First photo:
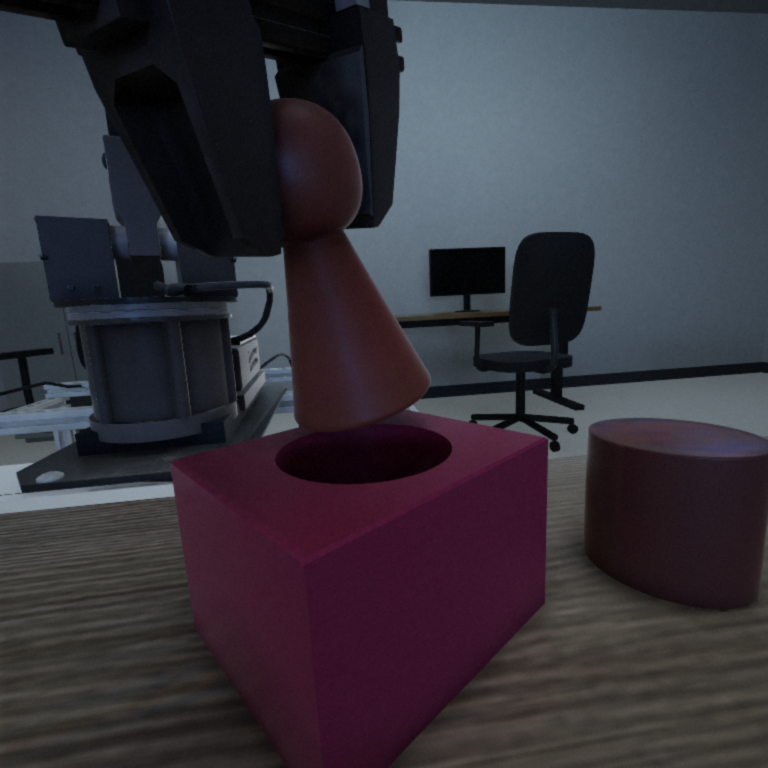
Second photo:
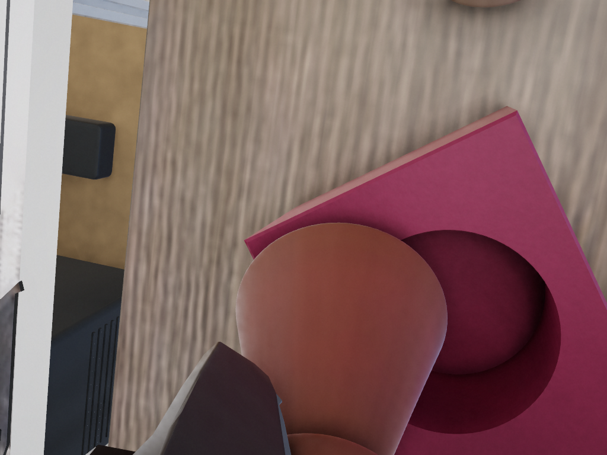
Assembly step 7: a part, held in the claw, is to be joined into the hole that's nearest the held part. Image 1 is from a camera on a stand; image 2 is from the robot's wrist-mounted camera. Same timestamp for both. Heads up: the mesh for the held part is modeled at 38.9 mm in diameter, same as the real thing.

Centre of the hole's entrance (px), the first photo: [364, 448]
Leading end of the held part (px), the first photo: [363, 397]
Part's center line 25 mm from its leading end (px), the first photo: [336, 311]
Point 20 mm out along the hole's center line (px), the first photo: [359, 363]
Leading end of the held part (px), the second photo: [340, 315]
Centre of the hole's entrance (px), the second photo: [448, 334]
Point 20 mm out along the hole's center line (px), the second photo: [444, 373]
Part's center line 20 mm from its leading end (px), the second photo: [333, 381]
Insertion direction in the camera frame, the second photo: [0.23, -0.18, 0.96]
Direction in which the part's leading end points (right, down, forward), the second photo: [0.11, -0.43, 0.90]
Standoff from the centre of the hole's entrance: 8 mm
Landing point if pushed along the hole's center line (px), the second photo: [347, 303]
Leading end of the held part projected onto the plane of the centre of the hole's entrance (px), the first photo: [365, 424]
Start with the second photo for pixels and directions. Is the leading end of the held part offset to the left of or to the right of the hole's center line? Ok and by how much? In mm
20 mm left
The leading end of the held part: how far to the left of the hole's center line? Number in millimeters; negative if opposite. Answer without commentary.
+20
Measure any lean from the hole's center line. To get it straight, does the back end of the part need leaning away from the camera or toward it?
Toward the camera
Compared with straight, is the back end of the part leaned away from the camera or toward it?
Away from the camera
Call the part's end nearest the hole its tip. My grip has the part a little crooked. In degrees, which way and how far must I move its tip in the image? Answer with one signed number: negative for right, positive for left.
-10.6°
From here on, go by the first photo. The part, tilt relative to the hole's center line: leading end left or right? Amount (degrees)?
13.1° right
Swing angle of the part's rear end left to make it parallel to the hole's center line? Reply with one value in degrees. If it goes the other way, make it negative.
-13.1
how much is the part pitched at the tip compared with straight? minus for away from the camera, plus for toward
-9.9°
